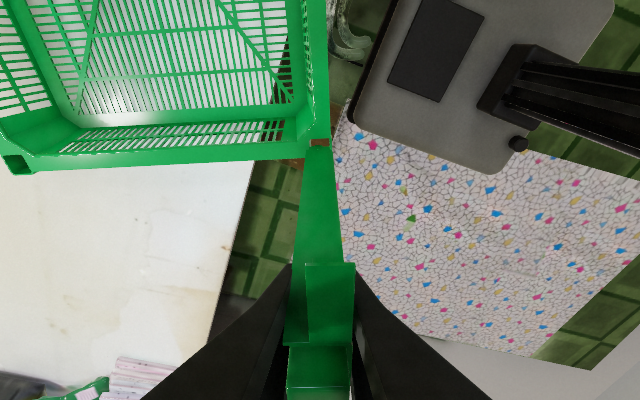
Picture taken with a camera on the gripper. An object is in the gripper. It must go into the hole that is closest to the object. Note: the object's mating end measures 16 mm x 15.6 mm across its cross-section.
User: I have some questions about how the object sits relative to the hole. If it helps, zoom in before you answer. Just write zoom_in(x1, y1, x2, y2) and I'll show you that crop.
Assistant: zoom_in(270, 90, 370, 190)
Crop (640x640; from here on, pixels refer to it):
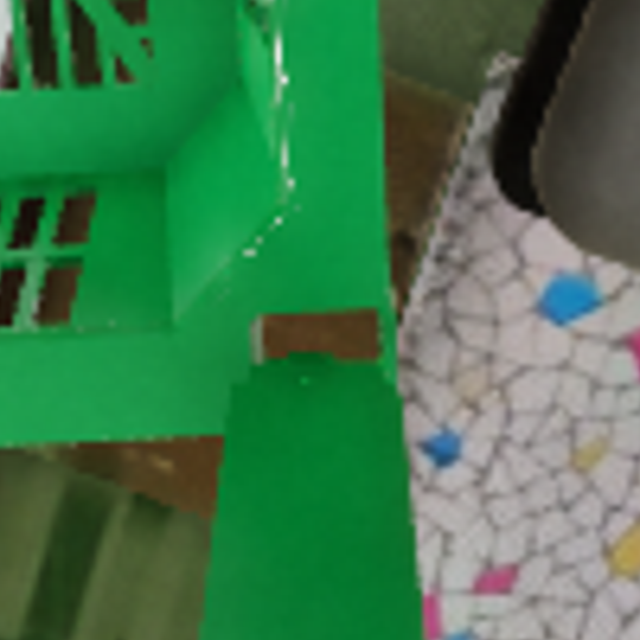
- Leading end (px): [318, 424]
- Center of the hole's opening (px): [320, 375]
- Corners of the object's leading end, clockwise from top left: [250, 362], [384, 359], [385, 484], [255, 486]
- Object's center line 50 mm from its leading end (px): [317, 615]
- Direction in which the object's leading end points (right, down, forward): [0.00, -0.49, 0.87]
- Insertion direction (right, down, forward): [0.00, -0.49, 0.87]
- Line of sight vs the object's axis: 21 degrees
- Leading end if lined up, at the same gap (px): [320, 403]
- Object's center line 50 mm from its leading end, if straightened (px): [317, 611]
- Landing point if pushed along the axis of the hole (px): [319, 395]
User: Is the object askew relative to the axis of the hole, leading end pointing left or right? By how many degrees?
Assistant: 0 degrees
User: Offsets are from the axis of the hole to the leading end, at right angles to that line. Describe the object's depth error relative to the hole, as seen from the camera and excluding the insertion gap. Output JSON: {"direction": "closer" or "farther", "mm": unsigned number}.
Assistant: {"direction": "farther", "mm": 3}
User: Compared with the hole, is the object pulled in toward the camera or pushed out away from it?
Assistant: Pushed out
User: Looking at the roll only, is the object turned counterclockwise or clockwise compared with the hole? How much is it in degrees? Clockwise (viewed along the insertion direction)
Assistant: Clockwise, 2 degrees
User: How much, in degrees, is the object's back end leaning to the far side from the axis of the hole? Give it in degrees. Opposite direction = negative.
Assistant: 1
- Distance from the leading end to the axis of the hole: 3 mm
